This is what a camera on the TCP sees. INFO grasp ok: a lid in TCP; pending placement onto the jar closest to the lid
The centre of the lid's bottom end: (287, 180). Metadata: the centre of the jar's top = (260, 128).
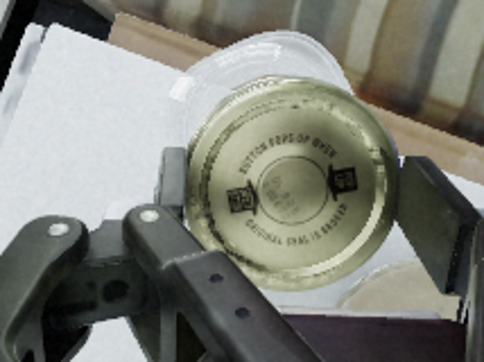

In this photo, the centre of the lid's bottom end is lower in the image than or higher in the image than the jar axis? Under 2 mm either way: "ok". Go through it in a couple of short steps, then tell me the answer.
Leading end at (287, 180), jar at (260, 128)
Gap along the axis ≈ 15.5 mm
Pushed straight on, it lands at (286, 178)
Its miss has a component of 49.7 px toward the bottom of the picture
Scale that way ≈ 2.9 px/mm
Offset = 49.7 / 2.9 = 17.1 mm
=> lower
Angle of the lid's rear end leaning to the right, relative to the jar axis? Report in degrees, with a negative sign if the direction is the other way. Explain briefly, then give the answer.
Leading end at (287, 180)
10 mm back along its center line: (292, 191)
If it were straight, that would be at (287, 182)
The difference has a component of 5.5 px to the right
At about 3.41 px/mm, that's 5.5 / 3.41 = 1.6 mm
Its rear end leans asin(1.6 / 10) = 9° that way, so its leading end points to the left
=> 9
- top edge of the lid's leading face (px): (290, 75)
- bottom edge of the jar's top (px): (260, 212)
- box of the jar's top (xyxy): [178, 46, 345, 211]
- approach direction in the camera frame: [0.16, 0.07, 0.99]
